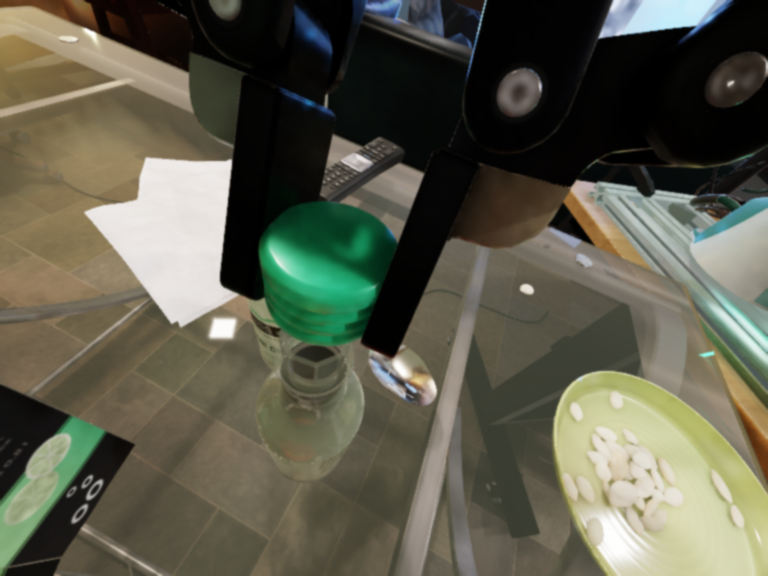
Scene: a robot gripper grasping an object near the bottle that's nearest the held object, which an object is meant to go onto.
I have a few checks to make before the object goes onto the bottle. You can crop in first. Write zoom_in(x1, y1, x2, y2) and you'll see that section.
zoom_in(240, 180, 500, 440)
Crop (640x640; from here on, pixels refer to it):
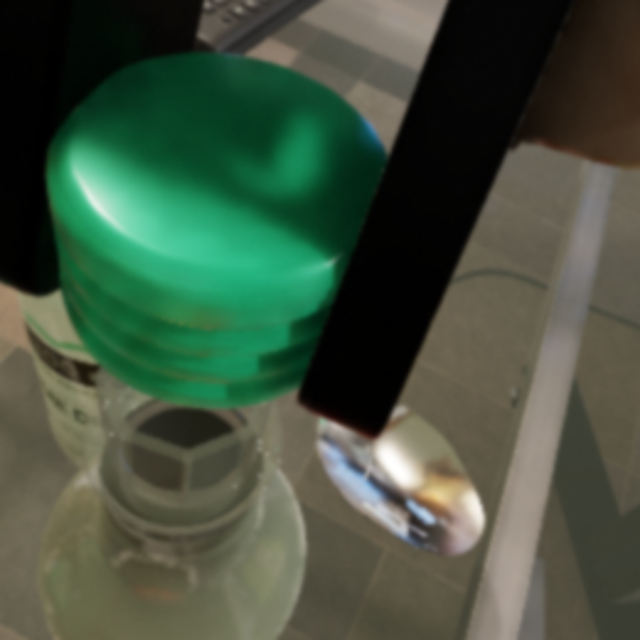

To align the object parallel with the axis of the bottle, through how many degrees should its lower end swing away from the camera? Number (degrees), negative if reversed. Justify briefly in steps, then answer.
If it were straight, the object would be seen about 36° from end-on
It's seen about 37° from end-on
Its back end leans 37 - 36 = 1° away from the camera, so its lower end points towards the camera
Final answer: 1

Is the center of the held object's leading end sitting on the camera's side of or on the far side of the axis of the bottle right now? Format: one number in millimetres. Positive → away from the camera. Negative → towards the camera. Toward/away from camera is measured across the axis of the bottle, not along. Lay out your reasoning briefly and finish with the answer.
Lower end at (216, 285), bottle at (189, 376)
Gap along the axis ≈ 21.0 mm
Pushed straight on, it lands at (205, 392)
Its miss has a component of 14.9 px towards the camera
Scale that way ≈ 7.83 px/mm
Offset = 14.9 / 7.83 = 1.9 mm
Final answer: -1.9

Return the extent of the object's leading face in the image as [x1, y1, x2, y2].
[64, 183, 355, 415]

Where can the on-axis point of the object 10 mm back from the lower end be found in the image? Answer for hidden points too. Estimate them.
(225, 211)

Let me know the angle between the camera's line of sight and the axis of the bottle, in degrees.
29

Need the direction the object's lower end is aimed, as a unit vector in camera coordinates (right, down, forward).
[-0.21, 0.61, 0.76]

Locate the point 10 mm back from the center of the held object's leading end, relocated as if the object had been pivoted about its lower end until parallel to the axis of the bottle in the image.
(224, 213)

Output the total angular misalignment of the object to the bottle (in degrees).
1
